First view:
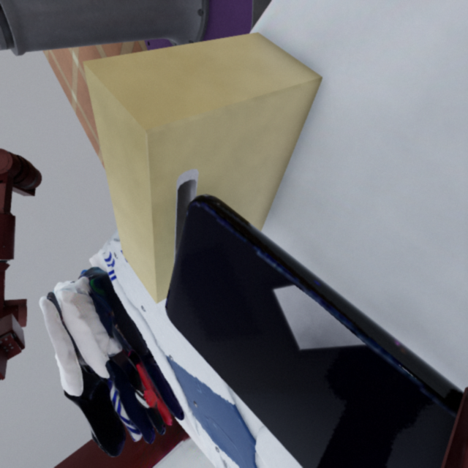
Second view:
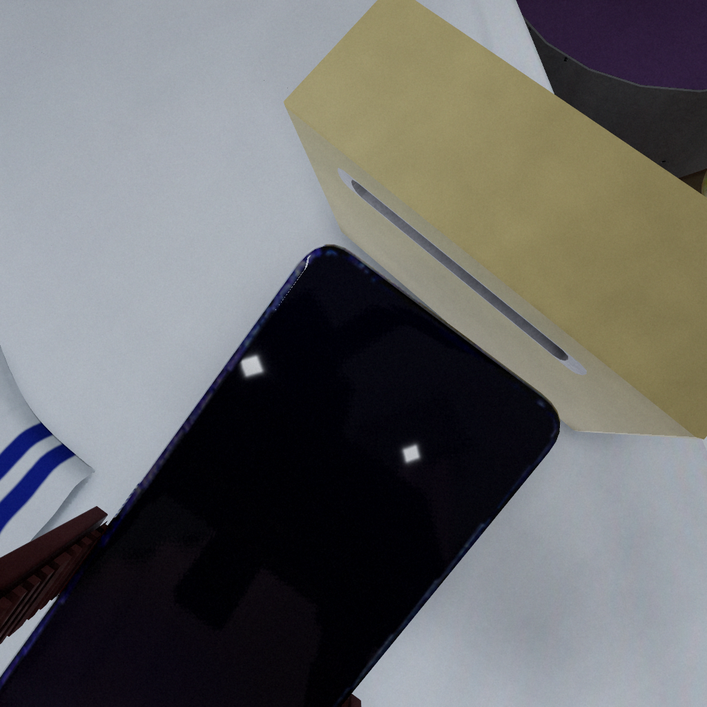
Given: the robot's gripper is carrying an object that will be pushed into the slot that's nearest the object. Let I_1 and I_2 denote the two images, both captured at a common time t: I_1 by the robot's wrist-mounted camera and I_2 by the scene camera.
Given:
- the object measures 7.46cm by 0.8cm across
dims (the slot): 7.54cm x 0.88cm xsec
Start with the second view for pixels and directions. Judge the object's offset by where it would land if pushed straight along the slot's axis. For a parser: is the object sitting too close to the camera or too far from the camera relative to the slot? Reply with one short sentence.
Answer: It is too close to the camera.
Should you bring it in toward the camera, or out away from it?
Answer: Out away from it
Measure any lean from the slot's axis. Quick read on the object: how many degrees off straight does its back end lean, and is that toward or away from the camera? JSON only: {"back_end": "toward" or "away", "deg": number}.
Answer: {"back_end": "away", "deg": 5.5}
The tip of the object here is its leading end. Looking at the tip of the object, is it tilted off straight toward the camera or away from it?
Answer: Toward
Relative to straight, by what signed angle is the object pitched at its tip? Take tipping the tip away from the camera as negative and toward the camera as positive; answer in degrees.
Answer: +5.5°
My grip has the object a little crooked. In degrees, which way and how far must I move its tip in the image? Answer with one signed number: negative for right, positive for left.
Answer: -5.5°
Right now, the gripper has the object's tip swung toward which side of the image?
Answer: Left
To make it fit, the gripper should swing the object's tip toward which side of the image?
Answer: Right
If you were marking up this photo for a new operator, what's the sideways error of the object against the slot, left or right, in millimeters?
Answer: Right, 9.2 mm
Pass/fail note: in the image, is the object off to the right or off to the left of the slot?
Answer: Off to the right
